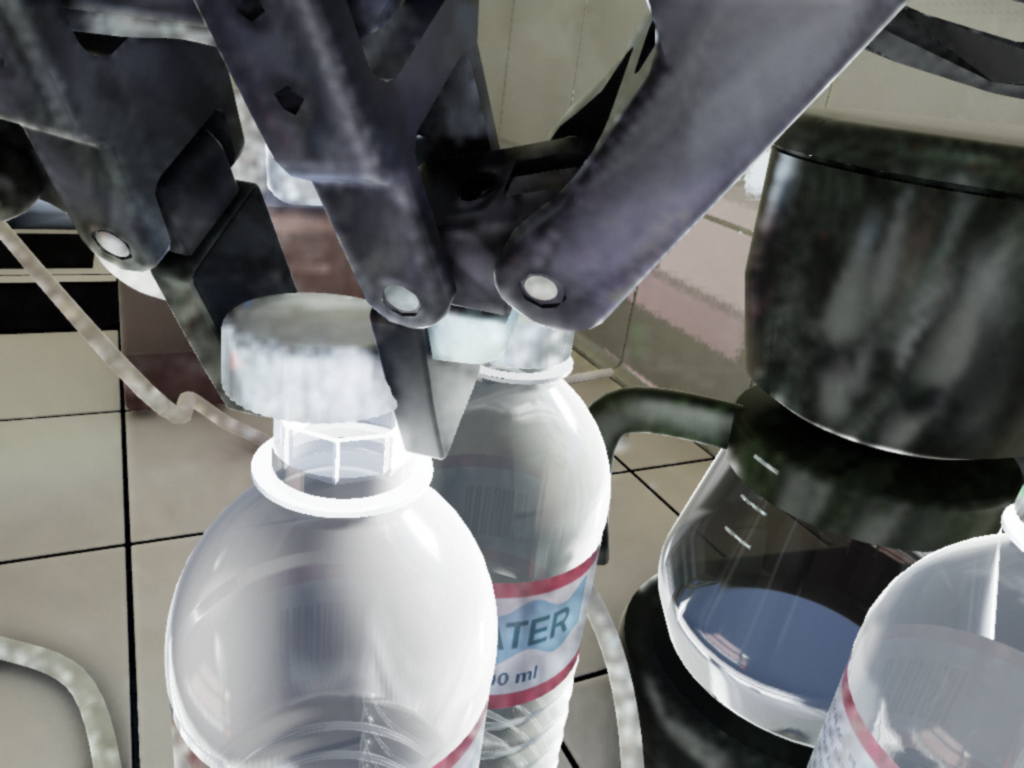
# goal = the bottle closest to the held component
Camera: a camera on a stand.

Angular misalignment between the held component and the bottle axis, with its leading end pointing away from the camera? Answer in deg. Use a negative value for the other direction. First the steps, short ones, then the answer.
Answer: If it were straight, the held component would be seen about 65° from end-on
It's seen about 66° from end-on
Its back end leans 66 - 65 = 1° further from the camera, so its leading end points nearer to the camera
Final answer: -1
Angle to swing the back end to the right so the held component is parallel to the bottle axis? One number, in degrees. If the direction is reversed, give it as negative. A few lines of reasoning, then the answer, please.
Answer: Leading end at (319, 384)
10 mm back along its center line: (321, 326)
If it were straight, that would be at (320, 326)
The difference has a component of 0.6 px to the right
At about 6.52 px/mm, that's 0.6 / 6.52 = 0.1 mm
Its back end leans asin(0.1 / 10) = 1° that way, so its leading end points to the left
Final answer: -1
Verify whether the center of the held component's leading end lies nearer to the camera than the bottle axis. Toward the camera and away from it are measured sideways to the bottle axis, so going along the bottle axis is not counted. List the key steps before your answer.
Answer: Leading end at (319, 384), bottle at (346, 408)
Gap along the axis ≈ 7.1 mm
Pushed straight on, it lands at (318, 422)
Its miss has a component of 14.4 px nearer to the camera
Scale that way ≈ 2.66 px/mm
Offset = 14.4 / 2.66 = 5.4 mm
Final answer: Yes
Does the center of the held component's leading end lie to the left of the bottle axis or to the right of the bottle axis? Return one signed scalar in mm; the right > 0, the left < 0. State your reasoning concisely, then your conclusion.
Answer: Leading end at (319, 384), bottle at (346, 408)
Gap along the axis ≈ 7.1 mm
Pushed straight on, it lands at (318, 422)
Its miss has a component of 27.5 px to the left
Scale that way ≈ 6.01 px/mm
Offset = 27.5 / 6.01 = 4.6 mm
Final answer: -4.6
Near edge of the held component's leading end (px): (316, 425)
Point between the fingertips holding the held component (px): (358, 391)
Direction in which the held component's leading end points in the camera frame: [-0.13, 0.92, 0.38]
